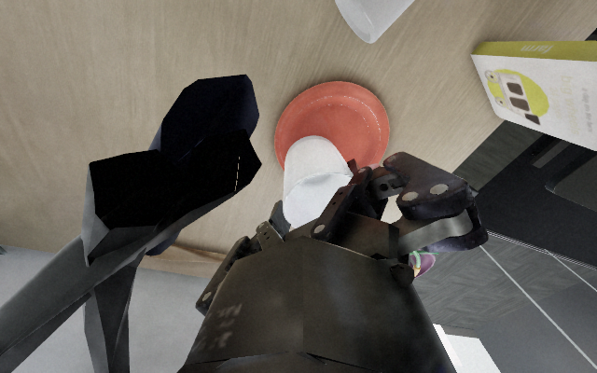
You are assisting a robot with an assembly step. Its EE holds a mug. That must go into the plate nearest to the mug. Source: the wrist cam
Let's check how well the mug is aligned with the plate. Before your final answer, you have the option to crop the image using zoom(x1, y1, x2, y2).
zoom(160, 40, 370, 250)
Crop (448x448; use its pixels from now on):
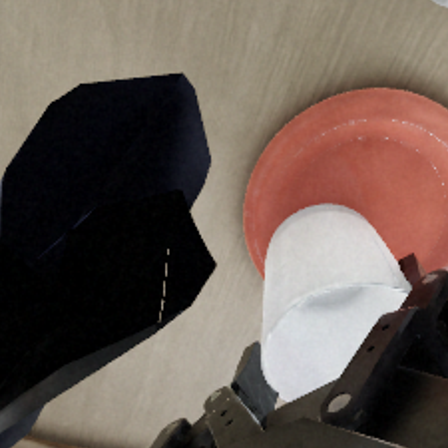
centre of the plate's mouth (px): (367, 228)
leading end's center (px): (322, 257)
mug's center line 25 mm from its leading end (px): (328, 280)
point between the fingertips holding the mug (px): (336, 314)
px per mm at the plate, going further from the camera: 1.6
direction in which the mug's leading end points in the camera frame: [-0.07, -0.59, 0.80]
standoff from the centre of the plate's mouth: 3.6 mm
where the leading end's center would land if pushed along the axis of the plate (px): (321, 254)
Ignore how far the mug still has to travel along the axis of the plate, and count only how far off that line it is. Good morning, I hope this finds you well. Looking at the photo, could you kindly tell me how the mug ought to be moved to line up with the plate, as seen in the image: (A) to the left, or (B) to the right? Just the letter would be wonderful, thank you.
B
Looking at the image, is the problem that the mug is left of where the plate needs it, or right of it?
It's left of it.
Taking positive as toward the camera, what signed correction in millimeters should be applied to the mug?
+6.4 mm
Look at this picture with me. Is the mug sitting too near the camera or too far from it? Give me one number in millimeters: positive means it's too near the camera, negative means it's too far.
-6.4 mm
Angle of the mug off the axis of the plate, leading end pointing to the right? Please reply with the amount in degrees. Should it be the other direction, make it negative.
-1
